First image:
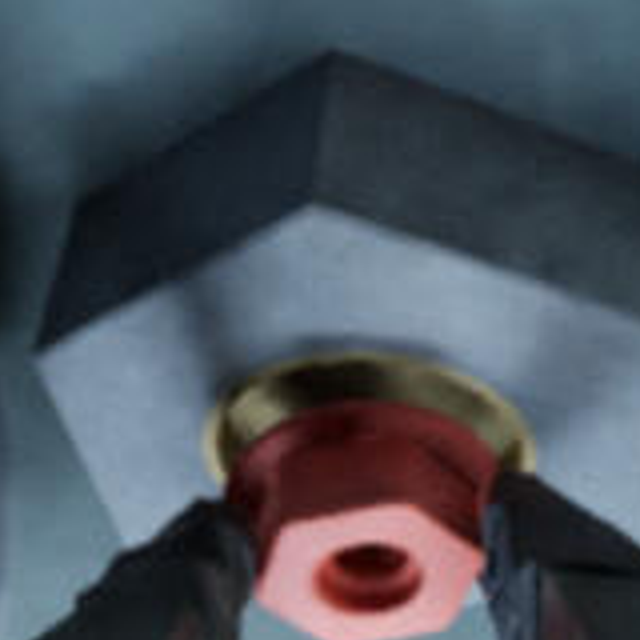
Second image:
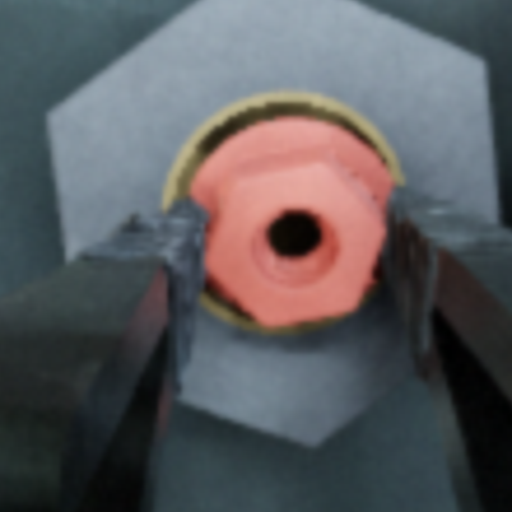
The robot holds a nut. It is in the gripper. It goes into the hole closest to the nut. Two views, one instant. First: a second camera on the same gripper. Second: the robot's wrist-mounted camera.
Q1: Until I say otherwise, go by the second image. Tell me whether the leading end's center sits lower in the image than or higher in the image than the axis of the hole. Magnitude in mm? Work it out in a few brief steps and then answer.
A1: Leading end at [293, 220], hole at [286, 215]
Gap along the axis ≈ 5.8 mm
Pushed straight in, it lands at [288, 214]
Its miss has a component of 1.1 px toward the top of the picture
Scale that way ≈ 5.87 px/mm
Offset = 1.1 / 5.87 = 0.2 mm
Answer: Higher, 0.2 mm

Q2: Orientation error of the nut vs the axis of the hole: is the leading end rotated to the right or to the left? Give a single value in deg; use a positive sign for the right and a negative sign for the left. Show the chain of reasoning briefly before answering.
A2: Leading end at [293, 220]
10 mm back along its center line: [294, 242]
If it were straight, that would be at [302, 232]
The difference has a component of 7.4 px to the left
At about 6.57 px/mm, that's 7.4 / 6.57 = 1.1 mm
Its back end leans asin(1.1 / 10) = 6° that way, so its leading end points to the right
Answer: 6

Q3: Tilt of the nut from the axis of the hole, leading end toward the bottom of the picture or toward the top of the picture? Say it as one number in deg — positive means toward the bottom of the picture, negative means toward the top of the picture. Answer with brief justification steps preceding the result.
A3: Leading end at [293, 220]
10 mm back along its center line: [294, 242]
If it were straight, that would be at [302, 232]
The difference has a component of 10.0 px toward the bottom of the picture
At about 6.46 px/mm, that's 10.0 / 6.46 = 1.5 mm
Its back end leans asin(1.5 / 10) = 9° that way, so its leading end points toward the top of the picture
Answer: -9
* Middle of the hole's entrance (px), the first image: [368, 459]
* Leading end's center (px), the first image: [364, 499]
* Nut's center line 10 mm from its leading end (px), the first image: [368, 562]
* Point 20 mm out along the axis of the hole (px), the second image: [305, 239]
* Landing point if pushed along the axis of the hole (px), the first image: [367, 460]
